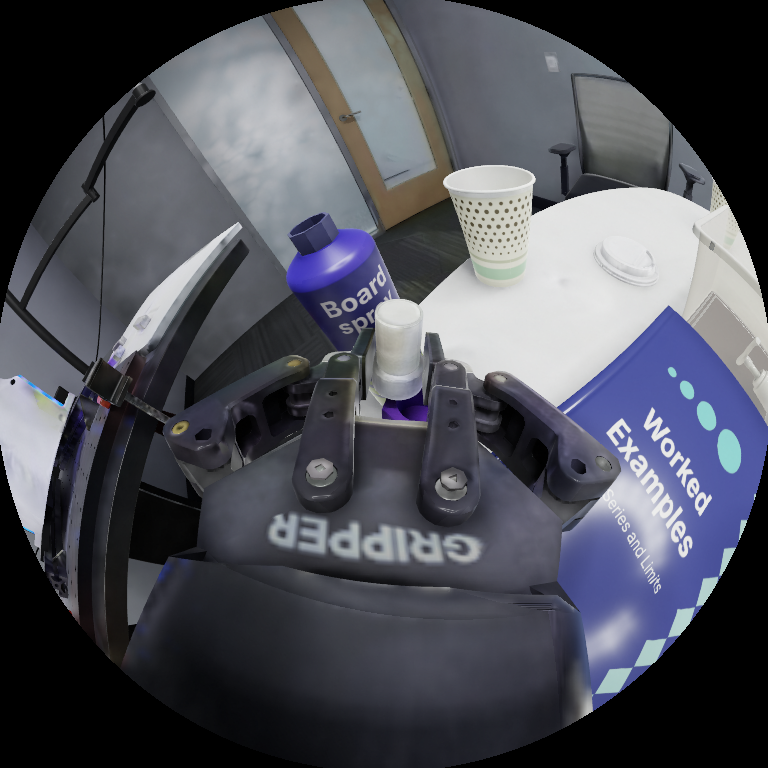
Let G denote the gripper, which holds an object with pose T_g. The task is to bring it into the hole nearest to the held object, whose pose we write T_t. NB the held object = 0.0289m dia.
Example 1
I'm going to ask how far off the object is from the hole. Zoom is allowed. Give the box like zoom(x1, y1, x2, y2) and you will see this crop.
zoom(300, 290, 480, 470)
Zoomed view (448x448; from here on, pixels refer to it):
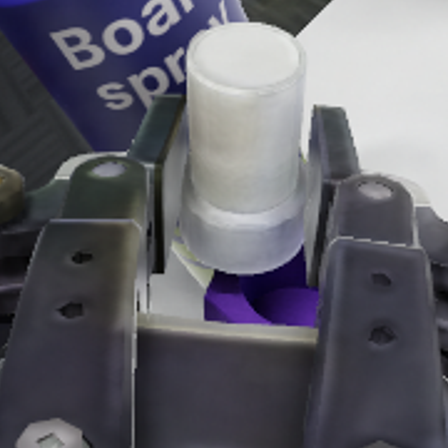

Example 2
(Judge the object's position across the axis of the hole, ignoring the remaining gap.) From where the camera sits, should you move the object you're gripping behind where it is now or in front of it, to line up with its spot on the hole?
In front

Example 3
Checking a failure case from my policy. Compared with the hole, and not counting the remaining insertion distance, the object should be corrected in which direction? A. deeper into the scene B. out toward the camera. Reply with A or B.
B

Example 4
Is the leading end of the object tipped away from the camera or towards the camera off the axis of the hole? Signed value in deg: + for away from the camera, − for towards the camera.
4

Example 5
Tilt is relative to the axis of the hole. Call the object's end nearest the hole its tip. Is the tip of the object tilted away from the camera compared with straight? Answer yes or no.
yes
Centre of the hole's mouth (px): [305, 277]
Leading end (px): [243, 223]
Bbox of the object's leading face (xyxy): [179, 176, 306, 275]
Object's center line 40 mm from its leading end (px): [247, 84]
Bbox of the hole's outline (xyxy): [239, 229, 370, 331]
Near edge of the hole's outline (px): [302, 332]
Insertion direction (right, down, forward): [0.02, 0.68, 0.74]
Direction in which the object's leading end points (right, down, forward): [0.02, 0.62, 0.79]

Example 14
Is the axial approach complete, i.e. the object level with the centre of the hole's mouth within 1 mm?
No
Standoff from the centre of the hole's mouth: 9.8 mm
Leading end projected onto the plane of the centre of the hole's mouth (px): [242, 251]
